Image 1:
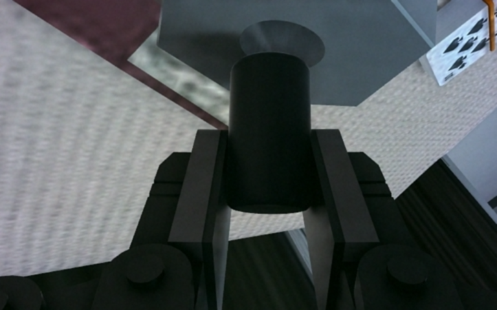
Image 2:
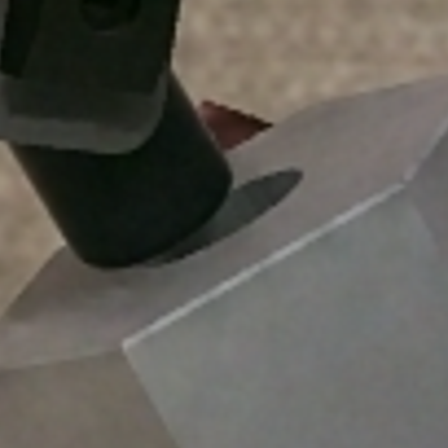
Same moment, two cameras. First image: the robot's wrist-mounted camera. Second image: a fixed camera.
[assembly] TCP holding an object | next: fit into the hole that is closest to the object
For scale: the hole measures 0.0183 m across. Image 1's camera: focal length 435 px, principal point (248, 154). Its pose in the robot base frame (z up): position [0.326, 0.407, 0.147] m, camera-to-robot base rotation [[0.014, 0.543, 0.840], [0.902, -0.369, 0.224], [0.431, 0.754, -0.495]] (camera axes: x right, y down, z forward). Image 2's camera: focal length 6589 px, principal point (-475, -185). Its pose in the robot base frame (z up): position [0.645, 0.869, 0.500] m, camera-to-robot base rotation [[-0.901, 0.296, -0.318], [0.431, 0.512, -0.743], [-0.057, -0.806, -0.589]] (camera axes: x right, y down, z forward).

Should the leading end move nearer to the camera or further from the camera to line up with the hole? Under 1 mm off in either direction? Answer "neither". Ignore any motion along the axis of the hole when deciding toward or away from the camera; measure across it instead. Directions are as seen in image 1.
Nearer
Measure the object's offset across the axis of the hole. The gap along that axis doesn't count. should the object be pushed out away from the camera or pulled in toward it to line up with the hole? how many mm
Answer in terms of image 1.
pulled in toward the camera, 5 mm
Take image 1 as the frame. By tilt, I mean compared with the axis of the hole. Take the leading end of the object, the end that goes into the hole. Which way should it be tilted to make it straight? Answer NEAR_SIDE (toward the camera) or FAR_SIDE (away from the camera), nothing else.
FAR_SIDE
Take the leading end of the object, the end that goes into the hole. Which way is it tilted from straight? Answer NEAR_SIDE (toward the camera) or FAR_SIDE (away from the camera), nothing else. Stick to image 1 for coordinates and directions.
NEAR_SIDE
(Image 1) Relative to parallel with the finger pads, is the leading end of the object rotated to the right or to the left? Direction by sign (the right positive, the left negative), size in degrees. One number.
+1.1
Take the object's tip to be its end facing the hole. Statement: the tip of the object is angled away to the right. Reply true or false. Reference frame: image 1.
false
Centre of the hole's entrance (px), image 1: (281, 47)
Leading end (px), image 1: (270, 67)
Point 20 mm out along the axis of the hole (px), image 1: (266, 132)
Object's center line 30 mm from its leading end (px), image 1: (268, 201)
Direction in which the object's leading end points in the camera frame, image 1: [0.02, -0.97, 0.26]
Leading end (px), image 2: (160, 222)
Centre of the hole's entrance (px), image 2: (219, 218)
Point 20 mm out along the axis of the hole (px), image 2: (118, 42)
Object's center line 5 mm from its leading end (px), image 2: (134, 181)
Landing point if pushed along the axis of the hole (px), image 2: (172, 244)
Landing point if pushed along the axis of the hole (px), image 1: (272, 58)
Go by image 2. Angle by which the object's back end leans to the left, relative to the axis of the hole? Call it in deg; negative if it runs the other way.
+1.5
